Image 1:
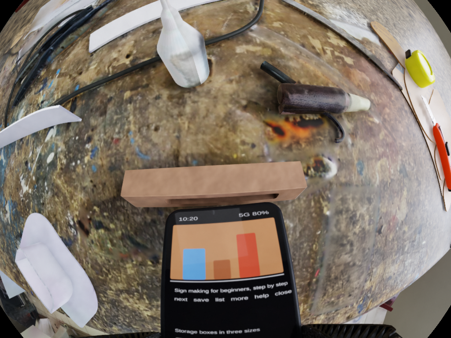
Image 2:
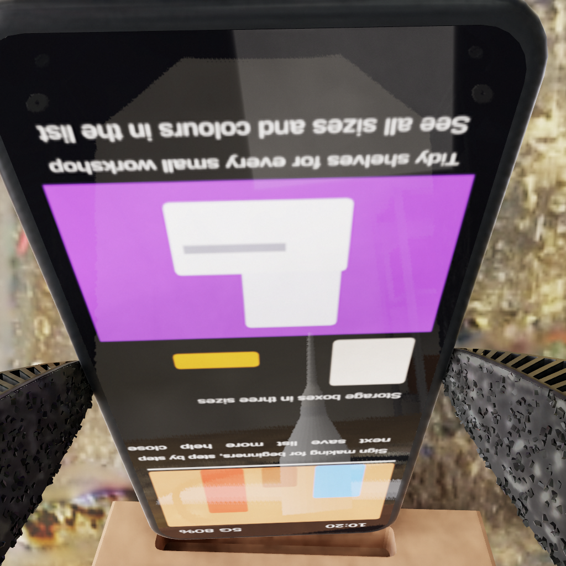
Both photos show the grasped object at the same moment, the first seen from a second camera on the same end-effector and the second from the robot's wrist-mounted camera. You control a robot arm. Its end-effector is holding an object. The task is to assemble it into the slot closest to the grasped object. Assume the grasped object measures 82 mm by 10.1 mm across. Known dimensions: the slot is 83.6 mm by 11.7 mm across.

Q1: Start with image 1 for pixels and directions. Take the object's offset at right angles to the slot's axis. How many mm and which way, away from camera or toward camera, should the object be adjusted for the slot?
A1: 1.6 mm toward the camera.
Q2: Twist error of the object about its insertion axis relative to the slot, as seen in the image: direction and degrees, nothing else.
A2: counterclockwise 3.7°
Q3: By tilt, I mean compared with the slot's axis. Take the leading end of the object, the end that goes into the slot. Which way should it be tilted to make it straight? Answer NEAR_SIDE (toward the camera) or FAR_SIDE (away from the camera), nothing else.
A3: NEAR_SIDE
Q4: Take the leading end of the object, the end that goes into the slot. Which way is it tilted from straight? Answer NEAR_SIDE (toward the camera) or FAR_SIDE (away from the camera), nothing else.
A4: FAR_SIDE
